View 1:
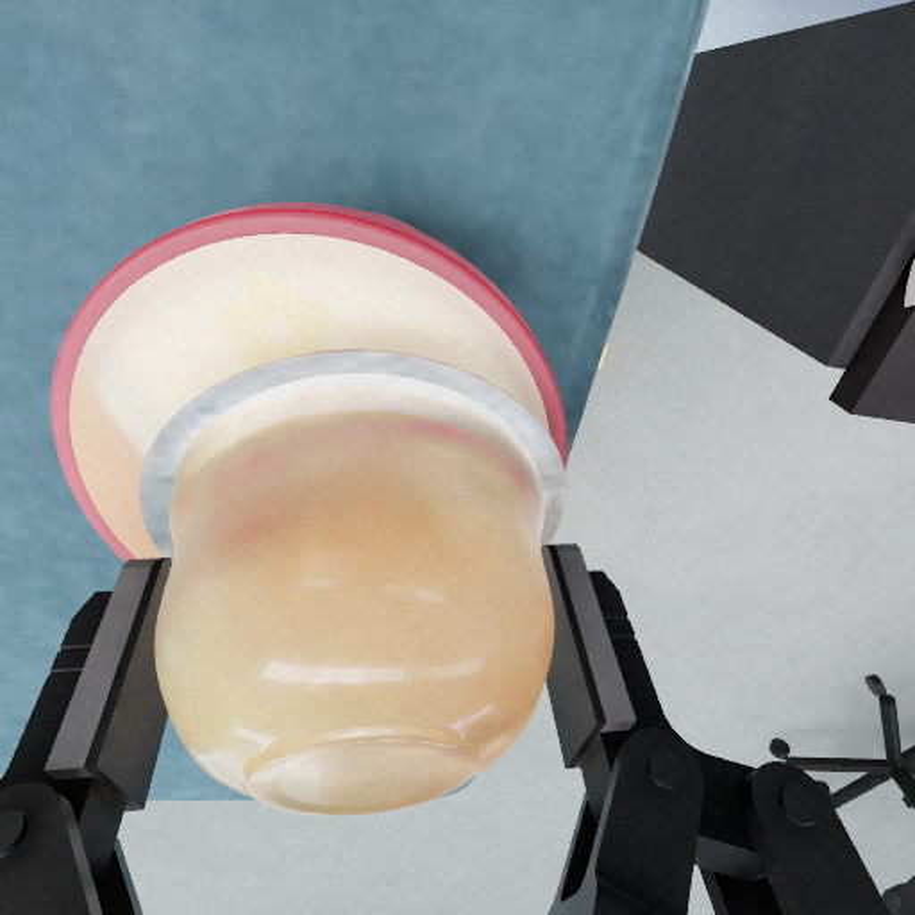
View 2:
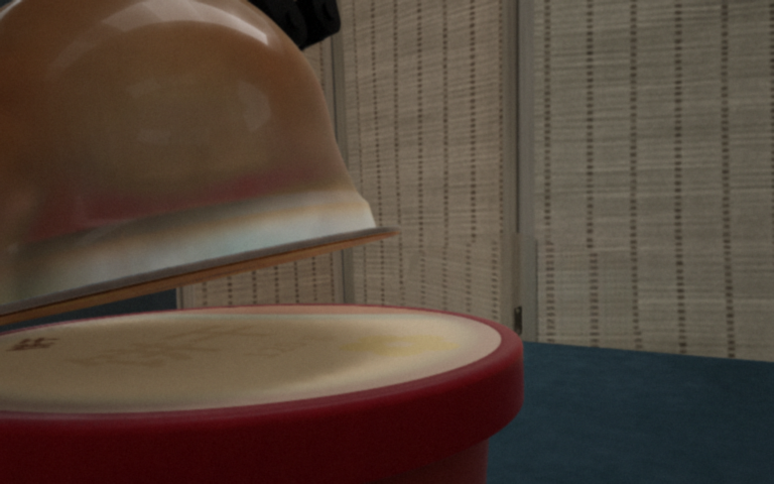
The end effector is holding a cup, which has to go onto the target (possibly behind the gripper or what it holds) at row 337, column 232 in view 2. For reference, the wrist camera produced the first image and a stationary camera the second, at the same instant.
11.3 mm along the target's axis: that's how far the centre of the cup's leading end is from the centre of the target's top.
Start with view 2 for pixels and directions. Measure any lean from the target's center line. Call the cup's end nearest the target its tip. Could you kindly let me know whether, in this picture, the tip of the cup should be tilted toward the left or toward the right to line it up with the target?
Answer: The tip should be tilted toward the left.

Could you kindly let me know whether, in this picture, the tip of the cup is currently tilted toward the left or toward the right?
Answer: The tip is tilted toward the right.

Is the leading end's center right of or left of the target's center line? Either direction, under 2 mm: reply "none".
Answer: Left

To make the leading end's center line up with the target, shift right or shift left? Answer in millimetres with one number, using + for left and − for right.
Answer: -13.2

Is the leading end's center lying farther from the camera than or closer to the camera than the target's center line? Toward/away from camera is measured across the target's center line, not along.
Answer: Closer

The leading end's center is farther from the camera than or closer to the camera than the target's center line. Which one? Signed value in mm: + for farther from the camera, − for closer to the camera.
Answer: -3.6

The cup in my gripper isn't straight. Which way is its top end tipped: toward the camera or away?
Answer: Away from the camera.
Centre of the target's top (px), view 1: [321, 479]
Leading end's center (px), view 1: [369, 531]
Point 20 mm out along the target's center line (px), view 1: [307, 532]
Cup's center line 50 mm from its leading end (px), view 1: [368, 766]
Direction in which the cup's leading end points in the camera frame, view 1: [-0.11, -0.68, 0.73]
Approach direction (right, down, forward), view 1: [-0.05, -0.53, 0.85]
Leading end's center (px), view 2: [163, 287]
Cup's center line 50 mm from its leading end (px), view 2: [109, 42]
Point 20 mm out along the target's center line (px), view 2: [230, 241]
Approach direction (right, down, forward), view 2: [0.02, 1.00, 0.02]
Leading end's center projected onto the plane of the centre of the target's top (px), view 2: [165, 344]
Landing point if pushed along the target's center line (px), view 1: [372, 501]
